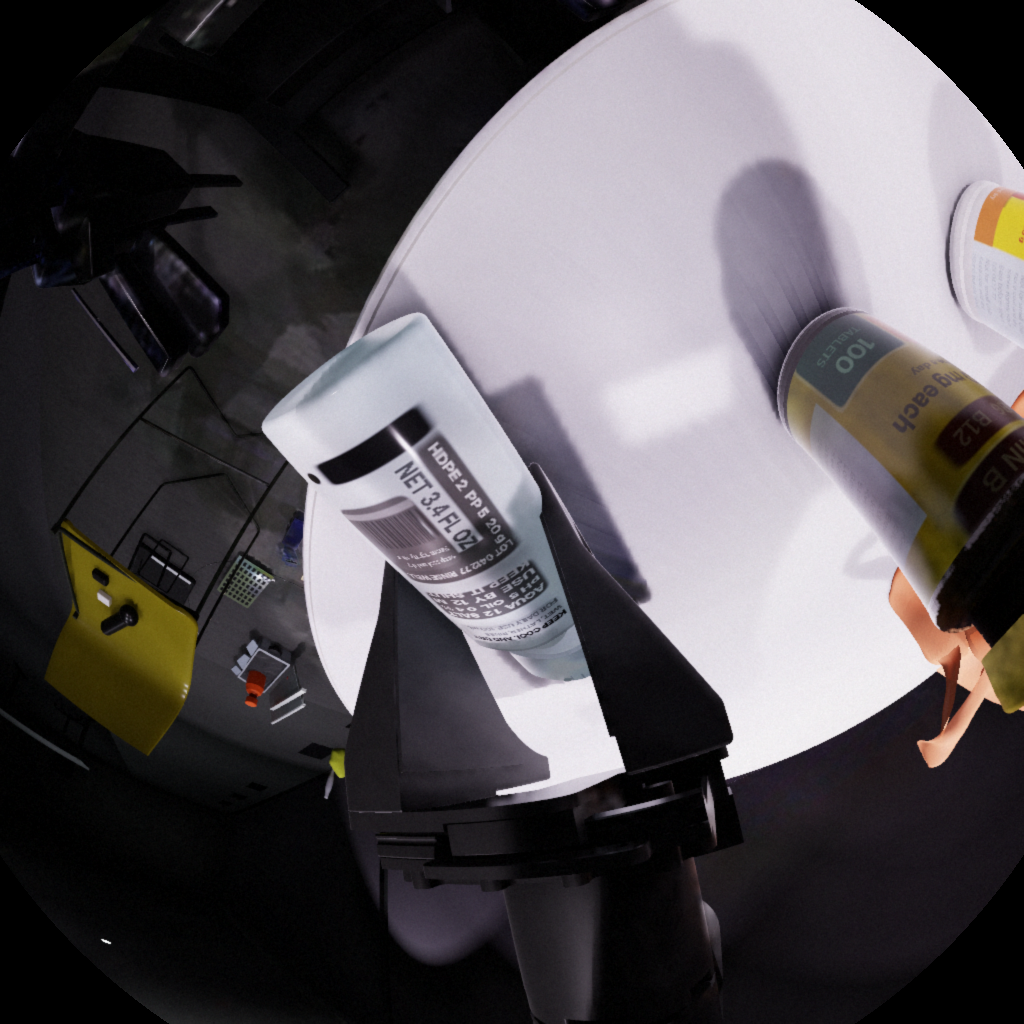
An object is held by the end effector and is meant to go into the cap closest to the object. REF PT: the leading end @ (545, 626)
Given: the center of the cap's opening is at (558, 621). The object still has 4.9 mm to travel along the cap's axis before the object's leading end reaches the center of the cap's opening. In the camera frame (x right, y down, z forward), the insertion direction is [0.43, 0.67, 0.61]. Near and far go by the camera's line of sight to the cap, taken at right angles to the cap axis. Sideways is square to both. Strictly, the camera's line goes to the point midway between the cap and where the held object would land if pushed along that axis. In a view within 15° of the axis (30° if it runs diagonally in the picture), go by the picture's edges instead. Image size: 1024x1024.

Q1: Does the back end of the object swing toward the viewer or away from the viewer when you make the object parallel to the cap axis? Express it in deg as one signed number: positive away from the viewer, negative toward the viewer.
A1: 1

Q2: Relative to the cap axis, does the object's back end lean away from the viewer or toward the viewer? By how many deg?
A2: toward, 1 degree

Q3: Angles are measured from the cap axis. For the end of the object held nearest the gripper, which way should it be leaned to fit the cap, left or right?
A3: right

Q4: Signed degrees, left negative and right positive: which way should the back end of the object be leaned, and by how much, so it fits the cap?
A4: +2°

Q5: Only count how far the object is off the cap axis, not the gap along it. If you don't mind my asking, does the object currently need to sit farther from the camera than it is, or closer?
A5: farther

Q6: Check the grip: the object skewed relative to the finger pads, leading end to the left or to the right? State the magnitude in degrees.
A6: 0 degrees

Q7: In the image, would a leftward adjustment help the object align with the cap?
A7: No

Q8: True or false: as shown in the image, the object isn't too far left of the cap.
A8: False

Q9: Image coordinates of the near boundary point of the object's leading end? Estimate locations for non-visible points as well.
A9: (558, 643)

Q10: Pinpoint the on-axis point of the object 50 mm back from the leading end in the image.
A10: (472, 541)

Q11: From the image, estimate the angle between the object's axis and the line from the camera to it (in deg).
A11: 37 degrees

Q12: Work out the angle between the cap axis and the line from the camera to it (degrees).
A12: 37 degrees

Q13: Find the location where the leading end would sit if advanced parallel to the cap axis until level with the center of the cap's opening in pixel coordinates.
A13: (550, 632)
